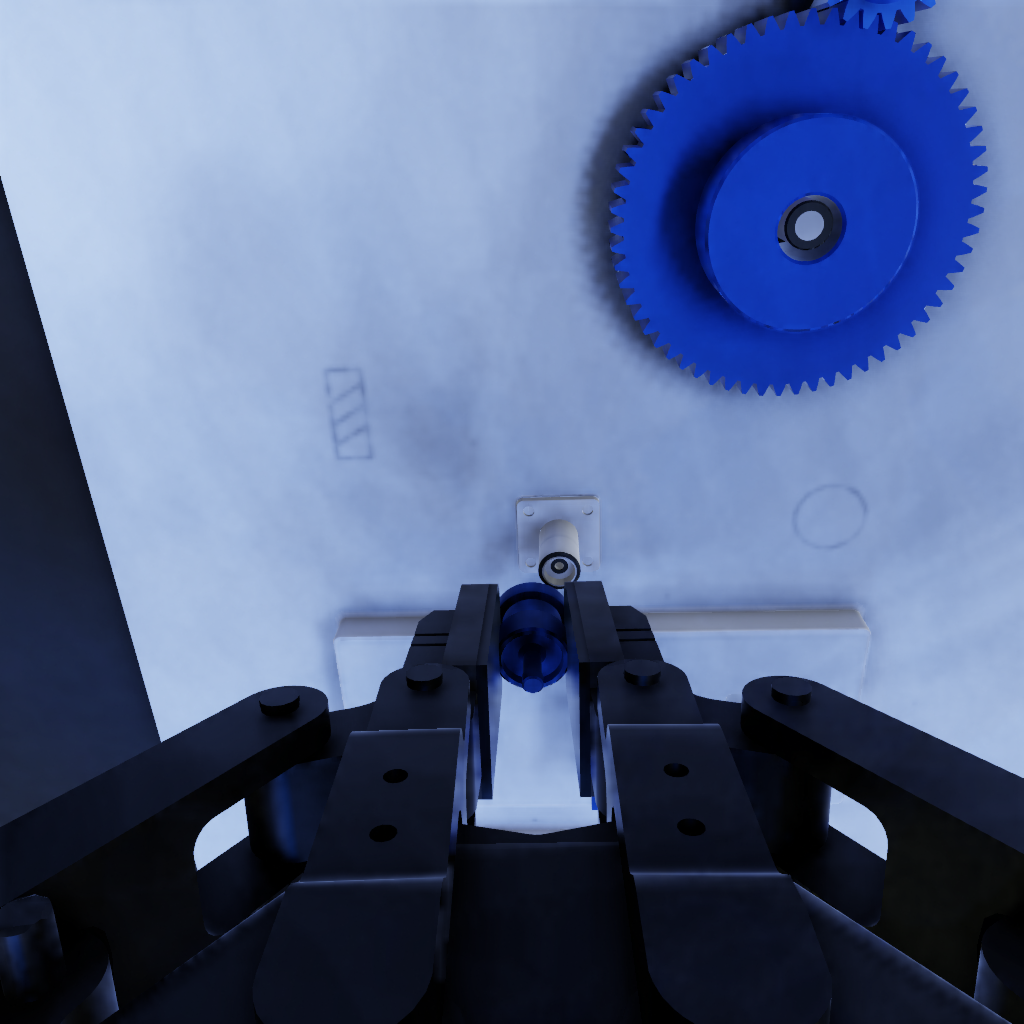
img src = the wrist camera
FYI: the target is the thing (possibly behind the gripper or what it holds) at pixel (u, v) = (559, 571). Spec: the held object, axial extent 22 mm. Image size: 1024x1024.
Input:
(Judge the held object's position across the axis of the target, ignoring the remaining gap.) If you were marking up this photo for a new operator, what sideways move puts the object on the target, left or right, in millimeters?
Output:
Right, 5.4 mm
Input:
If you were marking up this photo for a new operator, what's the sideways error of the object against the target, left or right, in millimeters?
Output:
Left, 5.4 mm
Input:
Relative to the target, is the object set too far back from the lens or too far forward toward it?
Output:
Too far back from the lens, 6.2 mm.
